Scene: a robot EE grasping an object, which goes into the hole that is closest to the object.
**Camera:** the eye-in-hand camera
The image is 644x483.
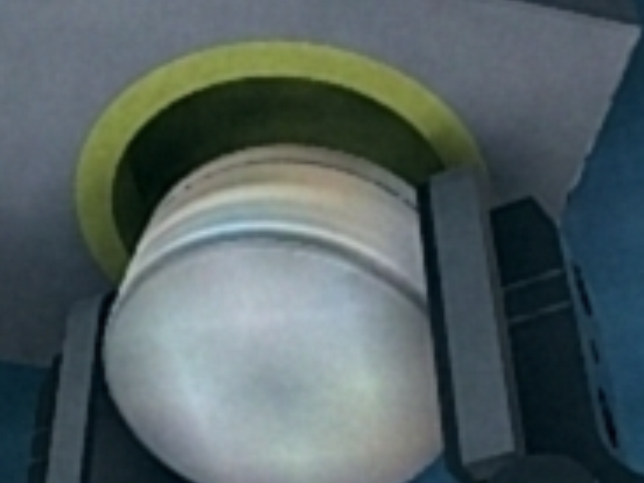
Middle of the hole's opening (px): [282, 217]
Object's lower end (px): [301, 290]
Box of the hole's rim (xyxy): [111, 77, 454, 332]
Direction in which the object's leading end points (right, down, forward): [0.10, -0.60, 0.79]
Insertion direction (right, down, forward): [0.01, -0.73, 0.68]
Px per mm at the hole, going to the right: 8.3
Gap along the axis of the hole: 0.46 cm
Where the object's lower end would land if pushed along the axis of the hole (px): [302, 264]
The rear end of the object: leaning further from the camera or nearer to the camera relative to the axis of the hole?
Nearer
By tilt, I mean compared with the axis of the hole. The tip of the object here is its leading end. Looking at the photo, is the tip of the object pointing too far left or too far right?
It's pointing too far right.
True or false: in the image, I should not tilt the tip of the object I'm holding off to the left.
False
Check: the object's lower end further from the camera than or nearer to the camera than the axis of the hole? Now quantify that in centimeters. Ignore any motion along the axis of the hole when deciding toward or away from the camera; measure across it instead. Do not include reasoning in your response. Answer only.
Further, 0.77 cm
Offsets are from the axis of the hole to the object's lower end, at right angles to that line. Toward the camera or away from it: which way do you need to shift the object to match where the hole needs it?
Toward
